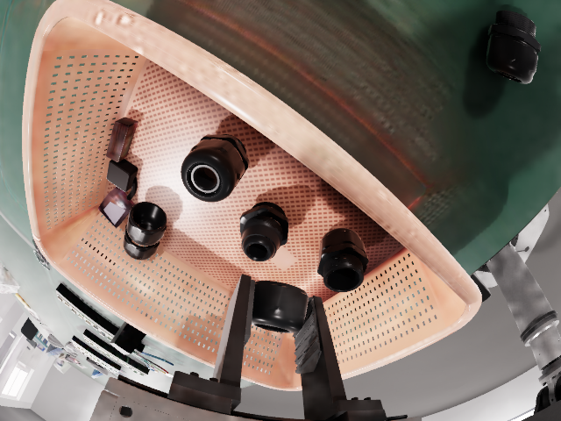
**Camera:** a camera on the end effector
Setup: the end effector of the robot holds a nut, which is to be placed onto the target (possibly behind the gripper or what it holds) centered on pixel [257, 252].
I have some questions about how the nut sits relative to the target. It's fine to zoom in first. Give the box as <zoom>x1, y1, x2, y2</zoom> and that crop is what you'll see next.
<zoom>240, 230, 360, 350</zoom>
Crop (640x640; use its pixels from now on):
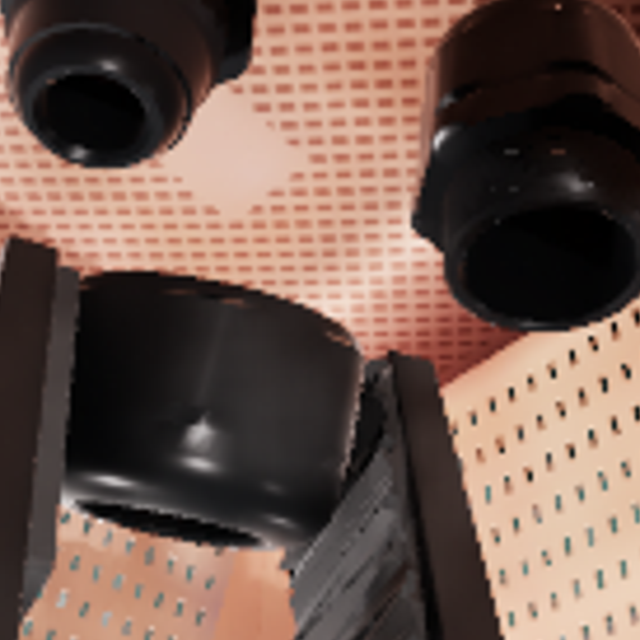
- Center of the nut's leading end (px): (212, 324)
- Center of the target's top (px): (92, 119)
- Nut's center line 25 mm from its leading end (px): (171, 515)
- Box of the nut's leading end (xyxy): [64, 268, 363, 370]
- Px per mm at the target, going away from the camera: 5.1
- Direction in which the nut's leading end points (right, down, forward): [0.20, -0.81, 0.56]
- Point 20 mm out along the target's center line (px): (61, 224)
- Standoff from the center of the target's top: 28 mm
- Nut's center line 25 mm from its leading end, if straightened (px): (184, 492)
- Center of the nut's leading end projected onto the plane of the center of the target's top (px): (238, 168)

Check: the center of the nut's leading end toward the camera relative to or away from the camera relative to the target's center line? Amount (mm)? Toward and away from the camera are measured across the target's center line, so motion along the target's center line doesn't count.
Away, 3 mm

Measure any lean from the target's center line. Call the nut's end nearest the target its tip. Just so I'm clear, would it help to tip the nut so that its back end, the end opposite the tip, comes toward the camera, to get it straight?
Yes

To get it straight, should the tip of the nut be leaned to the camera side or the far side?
Lean it 21.6° to the far side.
